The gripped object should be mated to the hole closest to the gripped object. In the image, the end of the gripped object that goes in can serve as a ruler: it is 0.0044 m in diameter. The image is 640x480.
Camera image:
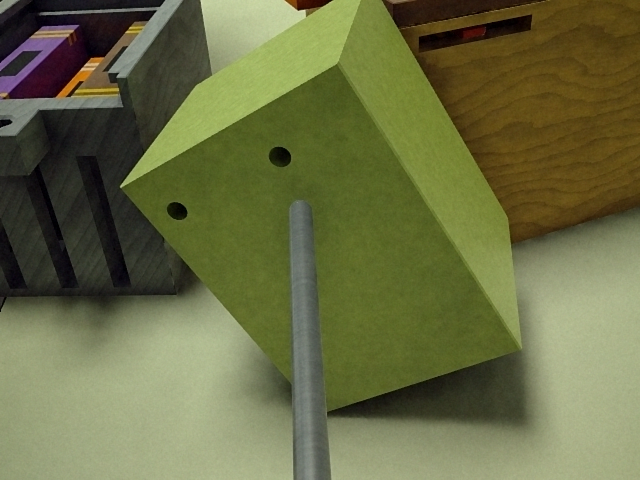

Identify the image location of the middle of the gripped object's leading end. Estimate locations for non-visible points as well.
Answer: (300, 205)

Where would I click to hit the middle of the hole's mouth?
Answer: (279, 157)

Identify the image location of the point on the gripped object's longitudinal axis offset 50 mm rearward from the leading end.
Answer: (308, 391)

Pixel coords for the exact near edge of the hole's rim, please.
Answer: (283, 147)

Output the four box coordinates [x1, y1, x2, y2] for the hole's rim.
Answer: [268, 146, 291, 167]

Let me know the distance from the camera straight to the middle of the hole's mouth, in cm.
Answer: 15.3 cm

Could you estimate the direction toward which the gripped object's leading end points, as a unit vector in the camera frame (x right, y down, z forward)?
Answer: [-0.05, -0.53, 0.85]

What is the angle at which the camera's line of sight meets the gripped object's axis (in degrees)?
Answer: 29.2 degrees

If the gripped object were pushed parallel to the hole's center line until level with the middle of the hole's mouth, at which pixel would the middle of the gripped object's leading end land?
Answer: (316, 157)

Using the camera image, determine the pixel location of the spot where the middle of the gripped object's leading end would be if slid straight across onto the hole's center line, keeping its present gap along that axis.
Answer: (259, 204)

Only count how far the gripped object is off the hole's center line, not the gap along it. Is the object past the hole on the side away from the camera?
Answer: No

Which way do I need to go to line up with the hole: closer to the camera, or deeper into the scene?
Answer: Deeper into the scene.

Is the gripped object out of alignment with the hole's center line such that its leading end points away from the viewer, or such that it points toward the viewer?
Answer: away

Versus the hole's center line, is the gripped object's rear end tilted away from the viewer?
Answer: no

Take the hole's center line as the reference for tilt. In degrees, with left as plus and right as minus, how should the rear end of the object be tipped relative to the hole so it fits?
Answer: +9.8°

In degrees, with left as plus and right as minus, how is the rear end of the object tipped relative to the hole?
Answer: -9.8°
